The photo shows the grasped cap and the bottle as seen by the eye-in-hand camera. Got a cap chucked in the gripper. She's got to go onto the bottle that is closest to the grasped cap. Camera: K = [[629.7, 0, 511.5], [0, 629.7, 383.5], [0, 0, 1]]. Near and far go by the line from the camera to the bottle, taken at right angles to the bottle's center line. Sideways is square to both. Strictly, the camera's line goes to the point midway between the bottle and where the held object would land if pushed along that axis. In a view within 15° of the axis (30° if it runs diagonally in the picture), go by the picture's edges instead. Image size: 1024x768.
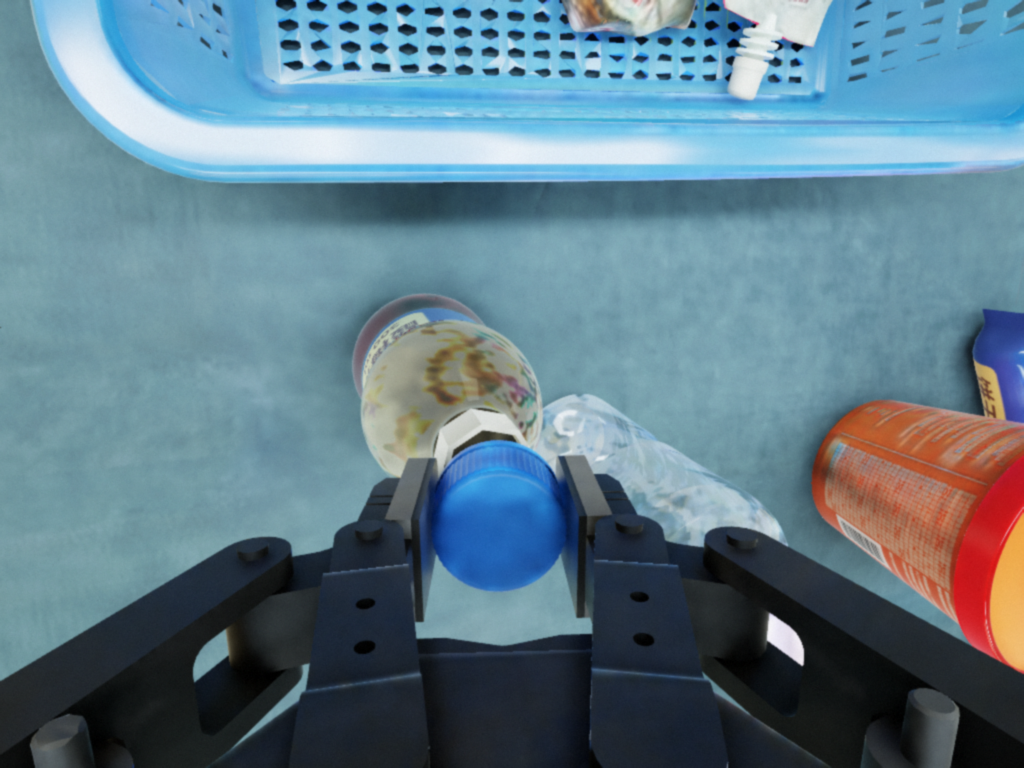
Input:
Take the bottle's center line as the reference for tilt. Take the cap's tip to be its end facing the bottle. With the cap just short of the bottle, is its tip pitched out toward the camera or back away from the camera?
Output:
Back away from the camera
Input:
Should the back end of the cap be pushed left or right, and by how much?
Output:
Right, 10.3°
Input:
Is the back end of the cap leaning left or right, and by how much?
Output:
Left, 10.3°
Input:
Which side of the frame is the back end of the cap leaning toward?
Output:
Left
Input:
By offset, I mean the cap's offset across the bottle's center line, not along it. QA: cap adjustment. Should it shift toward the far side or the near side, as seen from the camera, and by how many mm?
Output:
Near side, 4.8 mm
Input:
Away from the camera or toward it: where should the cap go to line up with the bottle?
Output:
Toward it
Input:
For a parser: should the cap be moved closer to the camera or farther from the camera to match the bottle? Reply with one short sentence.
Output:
It should be moved closer to the camera.
